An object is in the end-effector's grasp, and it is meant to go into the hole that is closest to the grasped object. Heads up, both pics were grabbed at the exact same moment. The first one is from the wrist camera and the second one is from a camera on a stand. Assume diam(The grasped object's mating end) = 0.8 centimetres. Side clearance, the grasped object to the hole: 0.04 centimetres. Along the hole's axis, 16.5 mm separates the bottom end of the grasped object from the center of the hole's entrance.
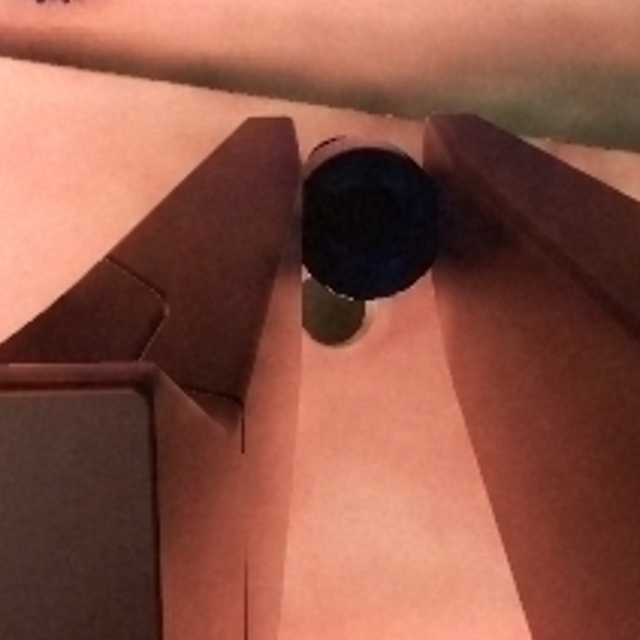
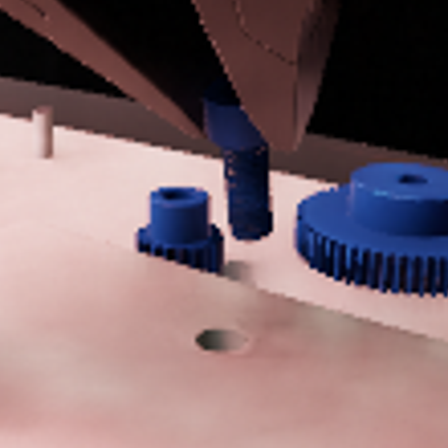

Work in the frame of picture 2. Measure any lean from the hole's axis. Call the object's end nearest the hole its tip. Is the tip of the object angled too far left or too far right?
Too far right
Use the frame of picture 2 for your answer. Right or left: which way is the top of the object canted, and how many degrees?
Left, 6 degrees
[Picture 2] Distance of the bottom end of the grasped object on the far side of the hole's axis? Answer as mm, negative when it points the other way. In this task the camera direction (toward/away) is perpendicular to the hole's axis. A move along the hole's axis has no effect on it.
11
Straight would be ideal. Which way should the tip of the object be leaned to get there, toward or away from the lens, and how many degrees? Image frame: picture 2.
Toward the lens, 14°
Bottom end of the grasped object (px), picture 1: [341, 175]
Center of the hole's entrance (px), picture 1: [336, 304]
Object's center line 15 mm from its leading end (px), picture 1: [354, 198]
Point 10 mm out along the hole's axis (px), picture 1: [341, 302]
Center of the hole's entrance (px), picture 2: [221, 339]
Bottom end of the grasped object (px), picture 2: [251, 229]
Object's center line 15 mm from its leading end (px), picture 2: [245, 157]
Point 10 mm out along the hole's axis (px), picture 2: [221, 288]
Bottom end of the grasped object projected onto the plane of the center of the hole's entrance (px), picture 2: [249, 310]
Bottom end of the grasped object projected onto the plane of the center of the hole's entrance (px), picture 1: [332, 192]
